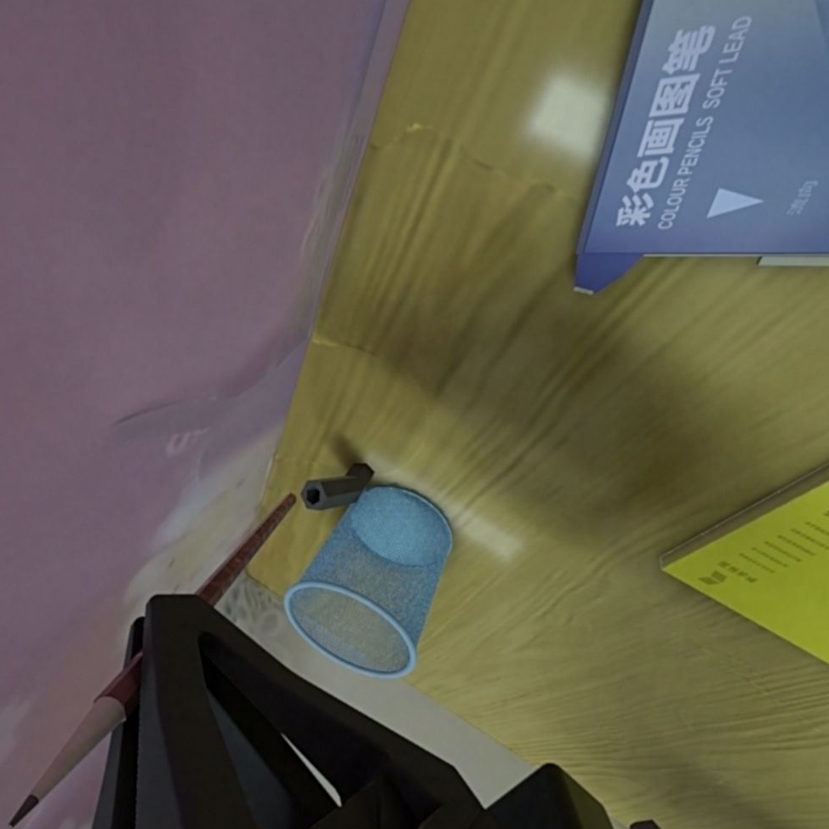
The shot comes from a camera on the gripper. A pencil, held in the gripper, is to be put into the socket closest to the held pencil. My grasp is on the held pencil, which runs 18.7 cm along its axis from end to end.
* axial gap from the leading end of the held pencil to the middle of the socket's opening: 23.9 mm
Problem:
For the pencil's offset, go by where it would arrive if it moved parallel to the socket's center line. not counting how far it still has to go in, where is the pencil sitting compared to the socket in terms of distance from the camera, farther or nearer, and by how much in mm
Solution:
nearer, 2.3 mm
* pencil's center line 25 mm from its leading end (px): (280, 510)
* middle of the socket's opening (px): (313, 495)
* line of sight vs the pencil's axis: 19°
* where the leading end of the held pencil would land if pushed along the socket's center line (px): (315, 494)
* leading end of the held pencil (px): (291, 498)
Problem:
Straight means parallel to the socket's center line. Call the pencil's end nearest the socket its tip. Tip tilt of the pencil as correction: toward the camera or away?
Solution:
As correction, the tip should be tilted 26° toward the camera.
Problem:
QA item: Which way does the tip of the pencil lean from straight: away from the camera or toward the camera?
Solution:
The tip leans 26° away from the camera.
